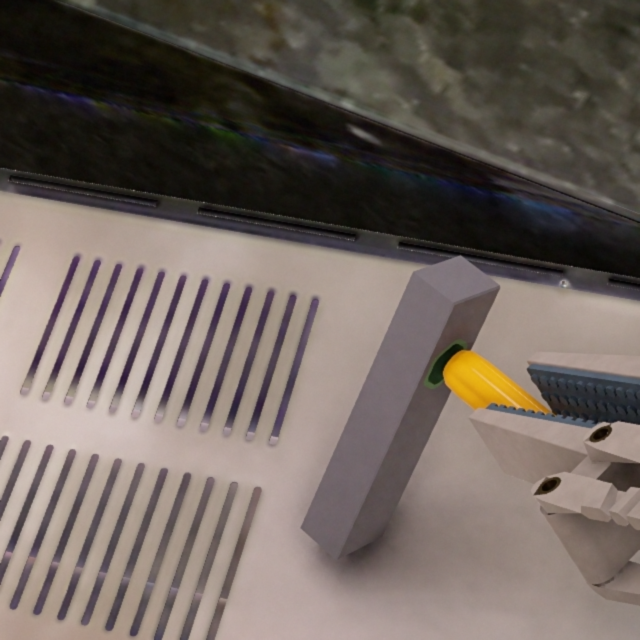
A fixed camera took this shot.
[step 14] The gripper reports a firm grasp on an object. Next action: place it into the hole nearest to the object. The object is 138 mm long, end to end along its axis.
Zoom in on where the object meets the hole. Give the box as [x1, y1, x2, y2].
[400, 320, 510, 430]
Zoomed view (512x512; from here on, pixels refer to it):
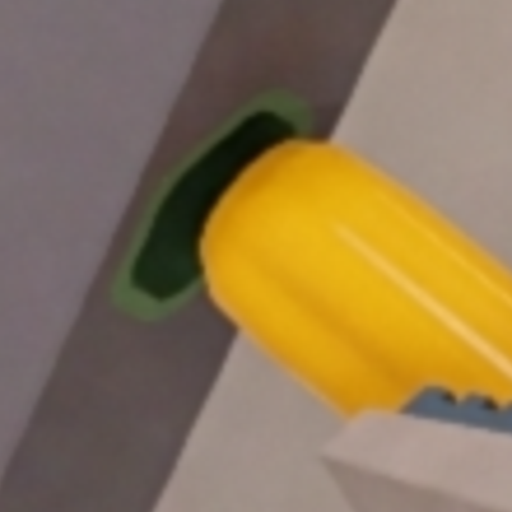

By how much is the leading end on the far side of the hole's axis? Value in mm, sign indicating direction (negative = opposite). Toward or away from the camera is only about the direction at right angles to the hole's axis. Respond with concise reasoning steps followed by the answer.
Leading end at [245, 195], hole at [213, 205]
Gap along the axis ≈ 2.5 mm
Pushed straight in, it lands at [214, 171]
Its miss has a component of 20.6 px nearer to the camera
Scale that way ≈ 6.07 px/mm
Offset = 20.6 / 6.07 = 3.4 mm
=> -3.4

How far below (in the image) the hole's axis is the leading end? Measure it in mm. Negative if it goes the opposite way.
-1.6

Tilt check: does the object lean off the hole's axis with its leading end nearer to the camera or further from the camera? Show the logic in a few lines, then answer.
If it were straight, the object would be seen about 69° from end-on
It's seen about 71° from end-on
Its tail end leans 71 - 69 = 2° further from the camera, so its leading end points nearer to the camera
=> Nearer

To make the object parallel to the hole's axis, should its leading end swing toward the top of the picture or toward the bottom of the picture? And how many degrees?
1 degree down

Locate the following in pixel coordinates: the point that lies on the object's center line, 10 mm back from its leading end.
[368, 297]

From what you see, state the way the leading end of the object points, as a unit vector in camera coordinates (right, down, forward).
[-0.70, -0.59, 0.39]

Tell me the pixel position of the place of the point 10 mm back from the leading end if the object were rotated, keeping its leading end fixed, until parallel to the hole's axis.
[368, 293]

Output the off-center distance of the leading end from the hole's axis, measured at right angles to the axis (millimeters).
3.8
